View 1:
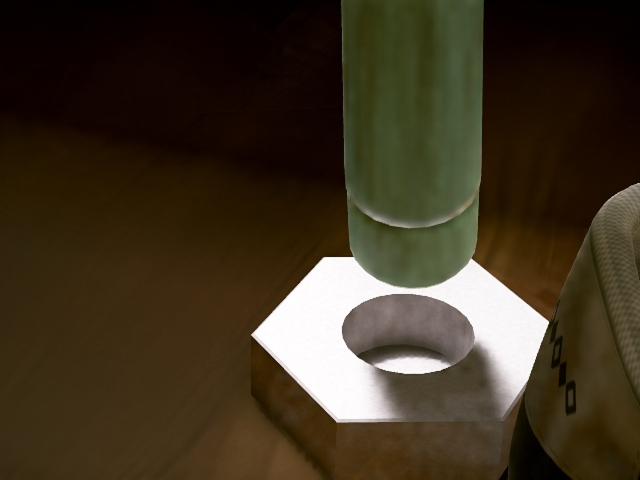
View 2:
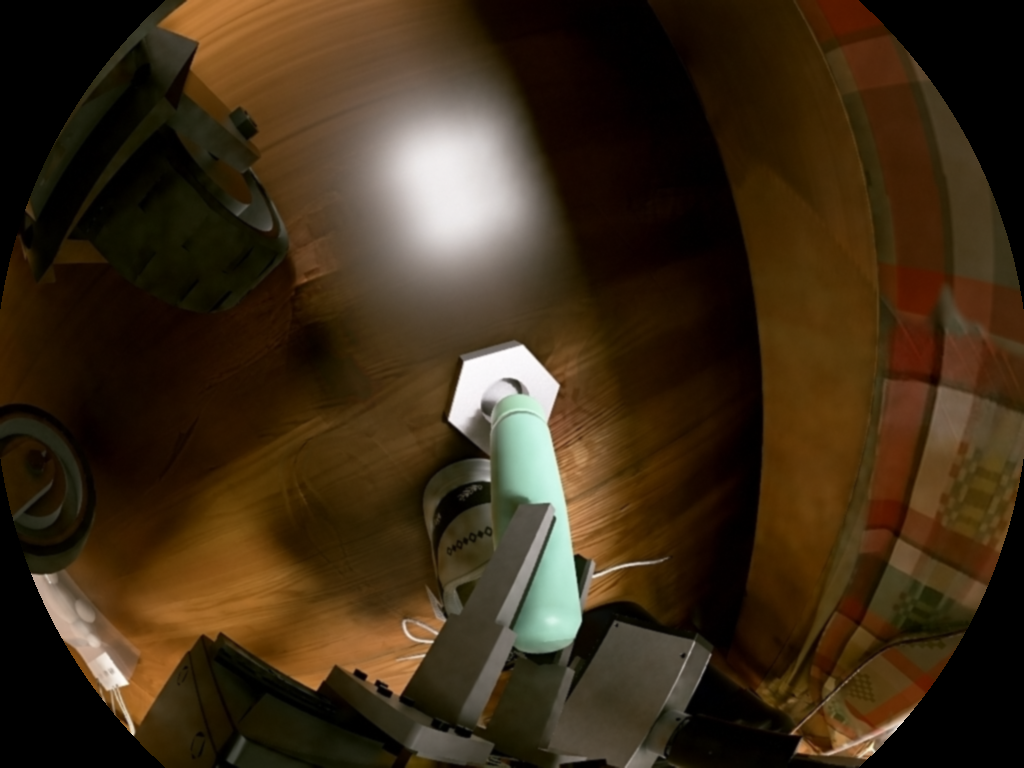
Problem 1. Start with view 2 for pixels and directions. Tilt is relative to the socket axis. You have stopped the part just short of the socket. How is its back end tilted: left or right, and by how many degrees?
Left, 14°

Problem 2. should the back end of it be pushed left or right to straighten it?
right

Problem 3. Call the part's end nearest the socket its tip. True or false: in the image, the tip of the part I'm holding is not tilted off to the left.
True

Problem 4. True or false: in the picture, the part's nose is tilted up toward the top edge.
True

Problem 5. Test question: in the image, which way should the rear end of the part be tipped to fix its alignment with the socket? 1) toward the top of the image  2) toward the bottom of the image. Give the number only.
1
